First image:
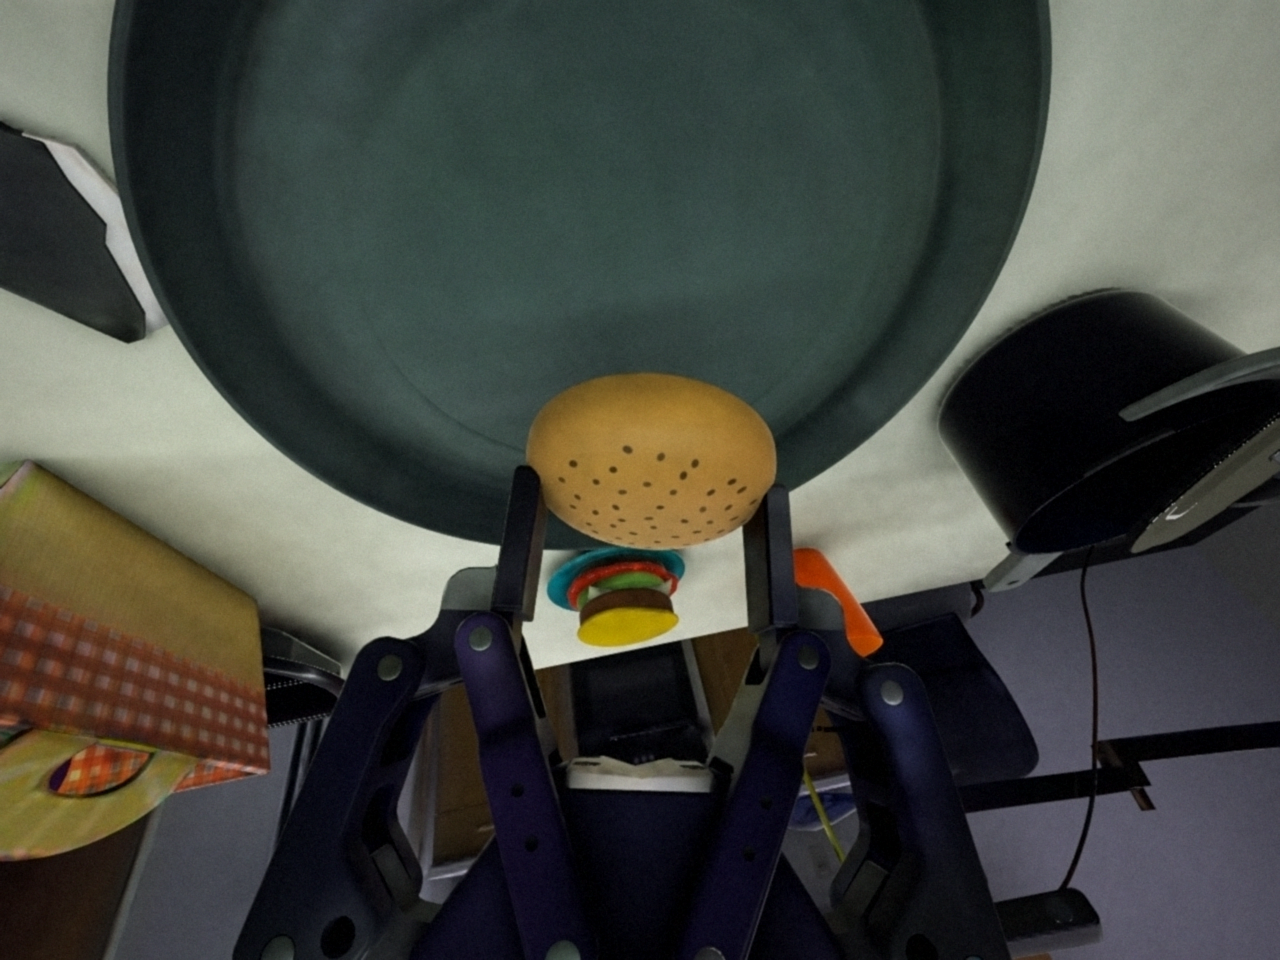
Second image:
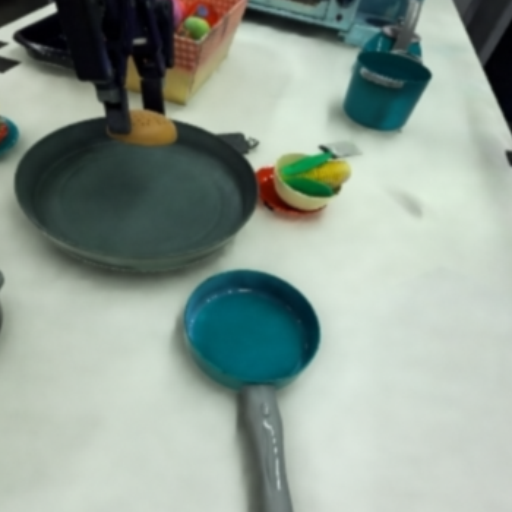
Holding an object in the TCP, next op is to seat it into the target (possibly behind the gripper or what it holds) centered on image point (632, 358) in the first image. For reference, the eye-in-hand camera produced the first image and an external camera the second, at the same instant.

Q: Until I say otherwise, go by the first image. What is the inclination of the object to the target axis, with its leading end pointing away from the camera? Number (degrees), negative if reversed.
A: 0
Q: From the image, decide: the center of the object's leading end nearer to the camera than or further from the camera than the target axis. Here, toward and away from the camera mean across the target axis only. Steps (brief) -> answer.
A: The first image: leading end at (651, 456), target at (632, 358)
The second image: leading end at (142, 135), target at (143, 173)
Let g be the gap along the axis, d the offset away from the first image's camera, and s the offset to the right in the first image
s ≈ -1.9 mm
In the first image it looks 27.4 mm out along the axis: 0.64 g + 0.77 d + 0.01 s = 27.4
In the second image it looks -0.3 mm across the axis (right is positive): -0.96 d - 0.28 s = -0.3
Solving: g = 41.8 mm, d = 0.9 mm
Answer: further
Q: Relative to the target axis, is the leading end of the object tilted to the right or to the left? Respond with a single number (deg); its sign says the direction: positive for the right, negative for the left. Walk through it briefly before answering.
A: Leading end at (651, 456)
20 mm back along its center line: (646, 517)
If it were straight, that would be at (665, 514)
The difference has a component of 19.8 px to the left
At about 3.84 px/mm, that's 19.8 / 3.84 = 5.2 mm
Its back end leans asin(5.2 / 20) = 15° that way, so its leading end points to the right
Answer: 15
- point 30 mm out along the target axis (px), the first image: (649, 423)
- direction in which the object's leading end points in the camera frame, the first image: [0.08, -0.83, 0.56]
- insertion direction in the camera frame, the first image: [-0.18, -0.79, 0.59]
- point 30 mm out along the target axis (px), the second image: (142, 147)
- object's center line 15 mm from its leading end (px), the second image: (142, 119)
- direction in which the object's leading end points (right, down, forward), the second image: [-0.15, 0.81, 0.57]
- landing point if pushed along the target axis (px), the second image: (142, 172)
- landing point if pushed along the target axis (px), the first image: (627, 361)
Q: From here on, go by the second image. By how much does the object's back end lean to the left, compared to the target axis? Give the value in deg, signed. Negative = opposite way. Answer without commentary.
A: -4
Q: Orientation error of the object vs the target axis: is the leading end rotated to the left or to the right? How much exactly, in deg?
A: 4° left
